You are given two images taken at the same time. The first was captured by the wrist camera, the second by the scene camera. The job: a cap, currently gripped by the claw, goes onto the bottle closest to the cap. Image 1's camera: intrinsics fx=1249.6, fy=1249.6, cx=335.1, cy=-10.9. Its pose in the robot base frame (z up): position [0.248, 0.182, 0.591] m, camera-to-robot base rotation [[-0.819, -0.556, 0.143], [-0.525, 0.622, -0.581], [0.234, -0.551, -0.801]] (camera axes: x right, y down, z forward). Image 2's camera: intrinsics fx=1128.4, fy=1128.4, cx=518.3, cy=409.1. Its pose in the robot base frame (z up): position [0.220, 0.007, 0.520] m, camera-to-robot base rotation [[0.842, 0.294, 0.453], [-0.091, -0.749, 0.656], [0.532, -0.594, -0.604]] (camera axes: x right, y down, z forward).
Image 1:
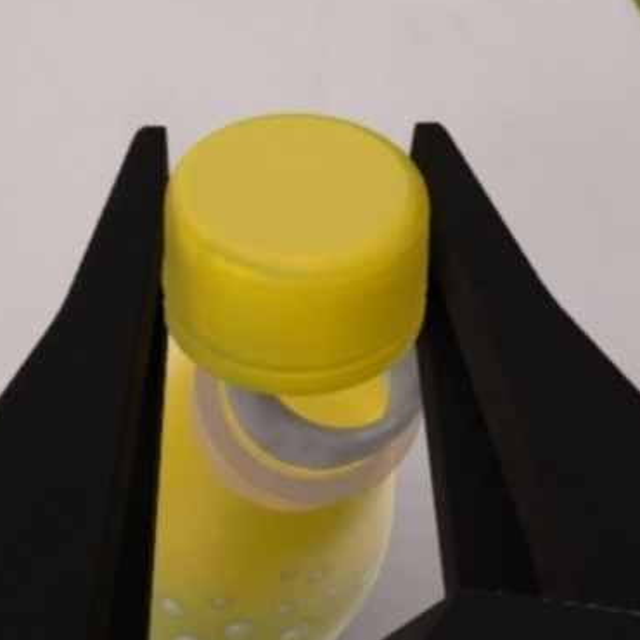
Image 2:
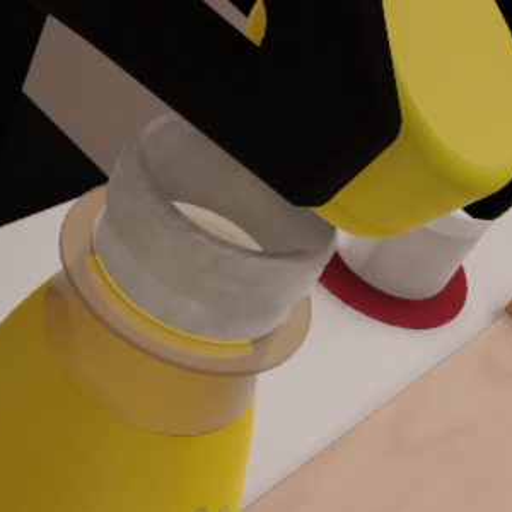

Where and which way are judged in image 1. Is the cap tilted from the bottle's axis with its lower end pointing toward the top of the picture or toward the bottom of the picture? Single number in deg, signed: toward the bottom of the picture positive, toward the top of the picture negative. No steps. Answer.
26

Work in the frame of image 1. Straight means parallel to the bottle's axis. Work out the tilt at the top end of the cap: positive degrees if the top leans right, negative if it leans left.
-9°

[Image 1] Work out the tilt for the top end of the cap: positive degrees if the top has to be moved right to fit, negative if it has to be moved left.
+9°

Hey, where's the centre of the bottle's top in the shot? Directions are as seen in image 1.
[338, 341]

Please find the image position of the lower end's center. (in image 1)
[293, 300]

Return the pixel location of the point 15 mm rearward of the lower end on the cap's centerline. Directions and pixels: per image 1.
[297, 201]

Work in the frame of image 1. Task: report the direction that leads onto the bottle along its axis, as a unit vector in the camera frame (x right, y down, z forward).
[-0.23, 0.55, 0.80]

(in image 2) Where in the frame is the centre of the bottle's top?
[240, 184]

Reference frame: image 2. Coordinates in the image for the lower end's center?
[340, 113]

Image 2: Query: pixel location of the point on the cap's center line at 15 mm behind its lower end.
[439, 66]

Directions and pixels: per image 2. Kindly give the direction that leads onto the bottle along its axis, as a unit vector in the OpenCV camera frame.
[-0.53, 0.59, 0.60]

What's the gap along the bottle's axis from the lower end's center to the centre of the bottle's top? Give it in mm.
12 mm

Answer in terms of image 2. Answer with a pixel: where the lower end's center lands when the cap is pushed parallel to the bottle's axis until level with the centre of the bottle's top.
[298, 185]

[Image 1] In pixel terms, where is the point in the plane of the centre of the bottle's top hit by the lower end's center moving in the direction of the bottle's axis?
[274, 333]
